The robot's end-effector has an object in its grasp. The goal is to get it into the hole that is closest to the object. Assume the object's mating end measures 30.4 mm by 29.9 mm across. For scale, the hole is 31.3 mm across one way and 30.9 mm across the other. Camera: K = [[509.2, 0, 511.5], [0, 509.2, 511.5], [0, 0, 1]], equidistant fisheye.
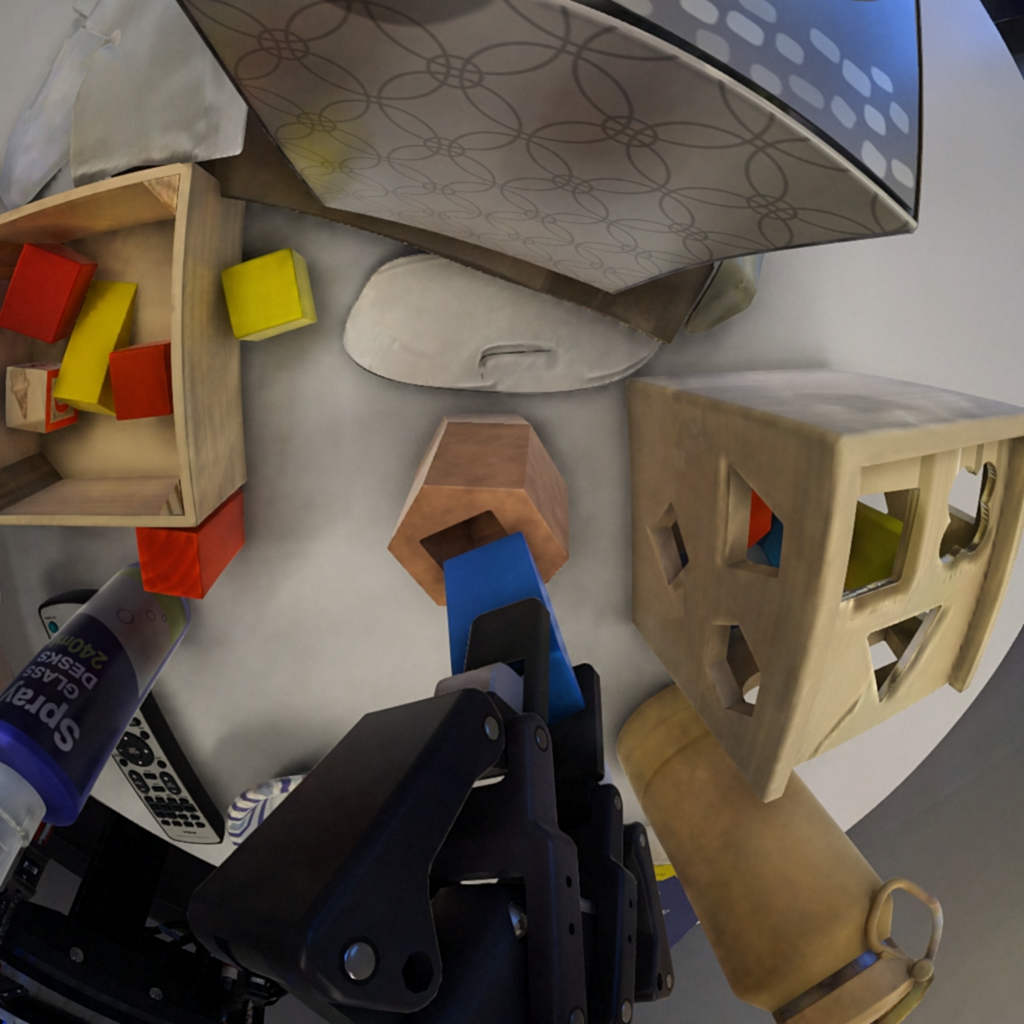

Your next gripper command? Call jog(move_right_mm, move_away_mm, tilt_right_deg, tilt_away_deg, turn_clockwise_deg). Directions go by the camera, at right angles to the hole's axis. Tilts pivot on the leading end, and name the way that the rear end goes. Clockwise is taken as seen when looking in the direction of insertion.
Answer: jog(-8.6, -4.5, -11, 9, -10)

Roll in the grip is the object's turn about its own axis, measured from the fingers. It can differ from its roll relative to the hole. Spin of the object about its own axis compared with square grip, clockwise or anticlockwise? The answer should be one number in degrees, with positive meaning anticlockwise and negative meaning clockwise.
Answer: -10.5

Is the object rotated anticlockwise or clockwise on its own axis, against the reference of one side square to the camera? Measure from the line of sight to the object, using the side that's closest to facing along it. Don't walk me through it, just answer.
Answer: anticlockwise
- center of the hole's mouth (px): (475, 555)
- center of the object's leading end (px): (496, 576)
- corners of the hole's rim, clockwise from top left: (417, 540), (490, 508), (533, 569), (463, 594)
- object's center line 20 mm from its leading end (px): (503, 611)
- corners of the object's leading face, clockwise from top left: (441, 560), (521, 529), (547, 590), (474, 617)
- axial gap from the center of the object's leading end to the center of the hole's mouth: 4 mm
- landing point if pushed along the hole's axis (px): (497, 567)
